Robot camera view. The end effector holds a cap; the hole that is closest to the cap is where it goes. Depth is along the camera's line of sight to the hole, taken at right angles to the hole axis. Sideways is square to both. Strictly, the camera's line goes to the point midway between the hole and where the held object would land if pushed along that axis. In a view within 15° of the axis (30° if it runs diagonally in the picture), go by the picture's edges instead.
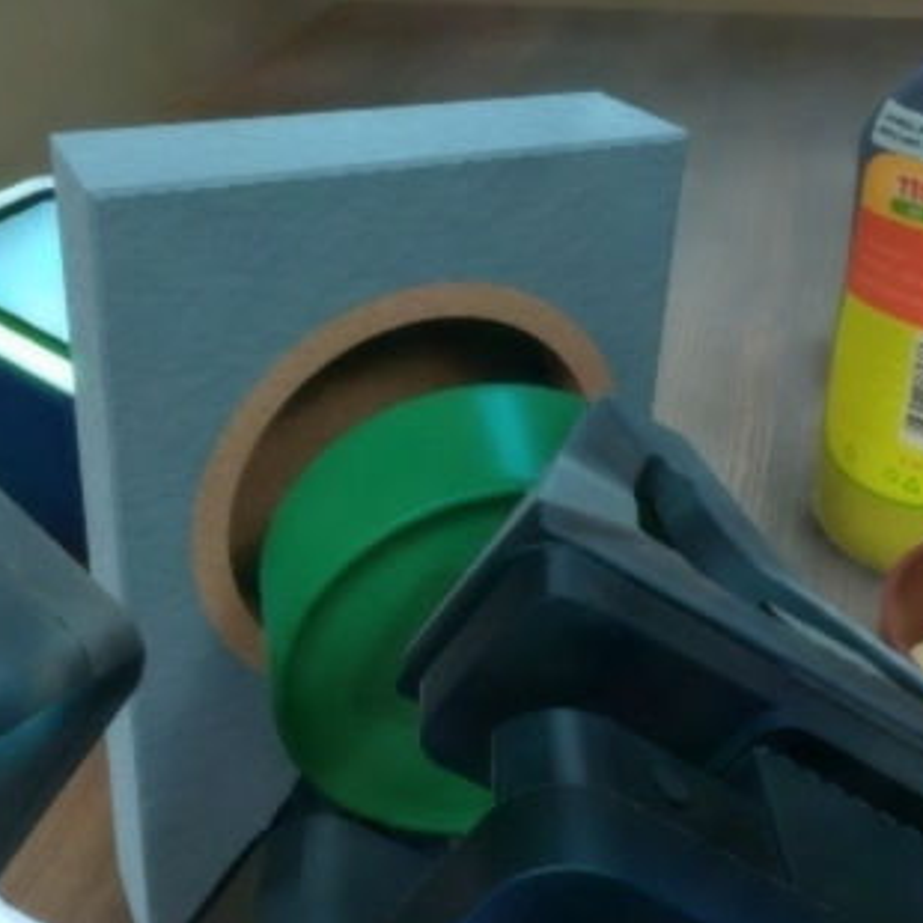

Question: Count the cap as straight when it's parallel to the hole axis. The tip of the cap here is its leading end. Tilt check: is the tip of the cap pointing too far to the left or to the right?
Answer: right

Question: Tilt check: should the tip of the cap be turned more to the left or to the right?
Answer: left
